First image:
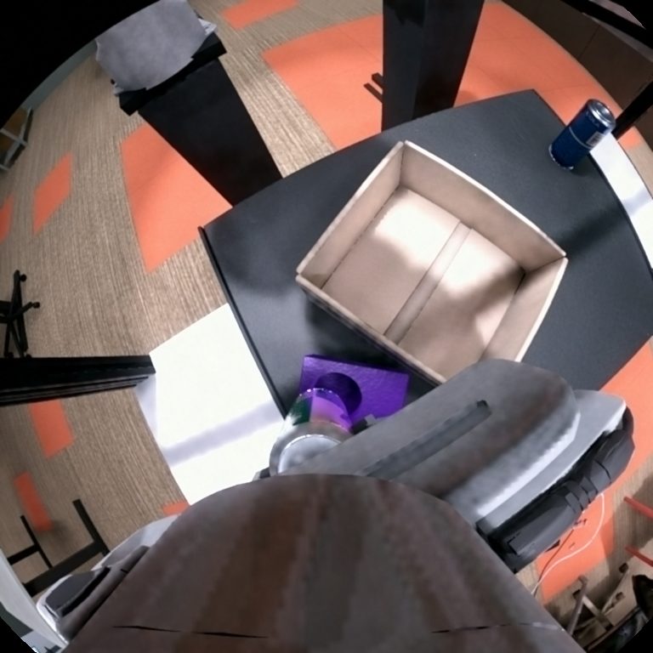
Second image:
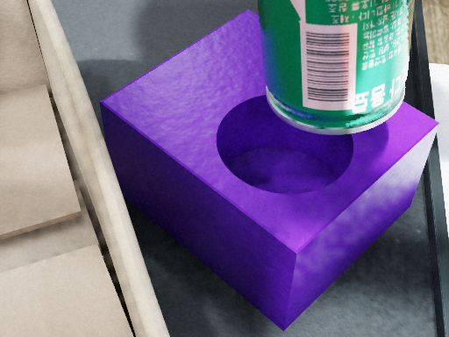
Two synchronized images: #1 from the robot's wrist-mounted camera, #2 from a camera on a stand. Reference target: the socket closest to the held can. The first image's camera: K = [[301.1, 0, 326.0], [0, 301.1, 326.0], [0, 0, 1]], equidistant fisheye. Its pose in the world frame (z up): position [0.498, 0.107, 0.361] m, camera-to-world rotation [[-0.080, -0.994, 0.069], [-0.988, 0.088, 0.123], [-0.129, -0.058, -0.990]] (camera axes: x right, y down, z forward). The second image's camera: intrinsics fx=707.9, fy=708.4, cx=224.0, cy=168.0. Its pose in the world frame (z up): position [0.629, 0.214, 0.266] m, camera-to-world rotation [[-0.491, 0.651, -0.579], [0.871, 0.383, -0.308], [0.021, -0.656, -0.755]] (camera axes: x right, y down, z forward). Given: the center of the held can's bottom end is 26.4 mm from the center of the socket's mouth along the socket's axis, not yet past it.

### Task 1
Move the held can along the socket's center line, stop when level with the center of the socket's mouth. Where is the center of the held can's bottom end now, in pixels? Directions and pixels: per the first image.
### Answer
[322, 409]
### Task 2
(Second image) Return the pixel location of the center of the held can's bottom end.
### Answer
[334, 89]
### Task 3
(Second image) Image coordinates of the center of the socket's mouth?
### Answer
[284, 140]
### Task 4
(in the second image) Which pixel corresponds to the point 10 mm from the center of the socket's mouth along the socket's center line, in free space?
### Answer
[286, 123]
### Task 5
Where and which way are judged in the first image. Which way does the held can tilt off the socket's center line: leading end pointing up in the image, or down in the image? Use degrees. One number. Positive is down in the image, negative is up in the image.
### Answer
+0.4
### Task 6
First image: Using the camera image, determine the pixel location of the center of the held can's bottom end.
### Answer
[318, 414]
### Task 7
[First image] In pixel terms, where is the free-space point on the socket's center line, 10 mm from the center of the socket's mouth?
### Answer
[333, 400]
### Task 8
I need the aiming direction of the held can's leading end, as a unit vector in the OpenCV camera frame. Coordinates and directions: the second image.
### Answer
[0.10, 0.71, 0.70]
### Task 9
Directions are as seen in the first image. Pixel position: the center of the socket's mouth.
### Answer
[334, 399]
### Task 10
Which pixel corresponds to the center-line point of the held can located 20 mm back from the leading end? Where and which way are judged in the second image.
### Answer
[334, 45]
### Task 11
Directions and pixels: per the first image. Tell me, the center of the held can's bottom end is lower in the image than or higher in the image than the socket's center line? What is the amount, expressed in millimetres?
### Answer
10.9 mm lower
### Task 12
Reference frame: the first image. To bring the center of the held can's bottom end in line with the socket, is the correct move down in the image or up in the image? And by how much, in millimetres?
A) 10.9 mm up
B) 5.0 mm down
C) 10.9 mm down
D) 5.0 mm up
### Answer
A
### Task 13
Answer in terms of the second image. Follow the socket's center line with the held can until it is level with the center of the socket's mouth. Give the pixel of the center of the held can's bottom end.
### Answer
[325, 137]
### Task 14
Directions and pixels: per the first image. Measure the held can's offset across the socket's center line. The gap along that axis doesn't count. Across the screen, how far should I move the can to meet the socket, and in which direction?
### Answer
12.7 mm to the right
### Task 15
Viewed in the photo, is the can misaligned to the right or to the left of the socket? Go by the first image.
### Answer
Left
